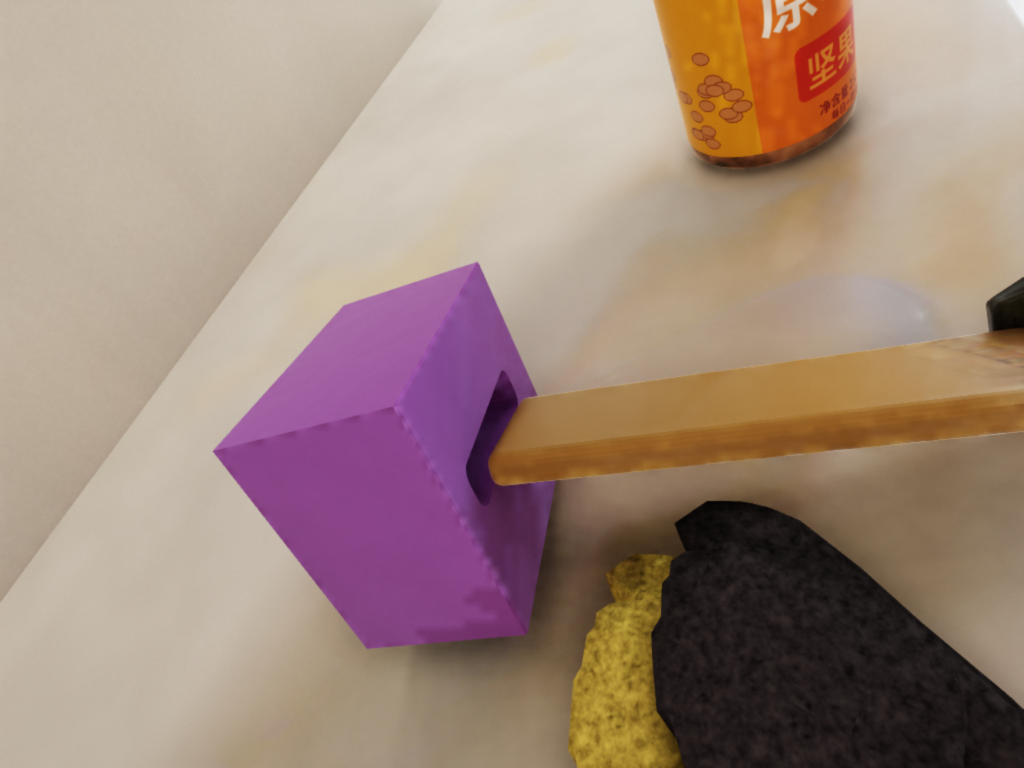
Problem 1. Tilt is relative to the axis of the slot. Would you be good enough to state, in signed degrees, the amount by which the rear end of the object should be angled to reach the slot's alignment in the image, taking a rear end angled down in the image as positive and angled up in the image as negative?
-4.5°

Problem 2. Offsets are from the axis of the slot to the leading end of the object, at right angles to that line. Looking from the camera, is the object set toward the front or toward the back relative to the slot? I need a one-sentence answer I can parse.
It is set toward the back.

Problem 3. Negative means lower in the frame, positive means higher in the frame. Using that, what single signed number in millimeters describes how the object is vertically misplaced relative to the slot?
-2.4 mm

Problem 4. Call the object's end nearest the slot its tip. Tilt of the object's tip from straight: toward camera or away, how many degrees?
Toward, 5.5°

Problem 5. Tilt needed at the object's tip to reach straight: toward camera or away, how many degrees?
Away, 5.5°
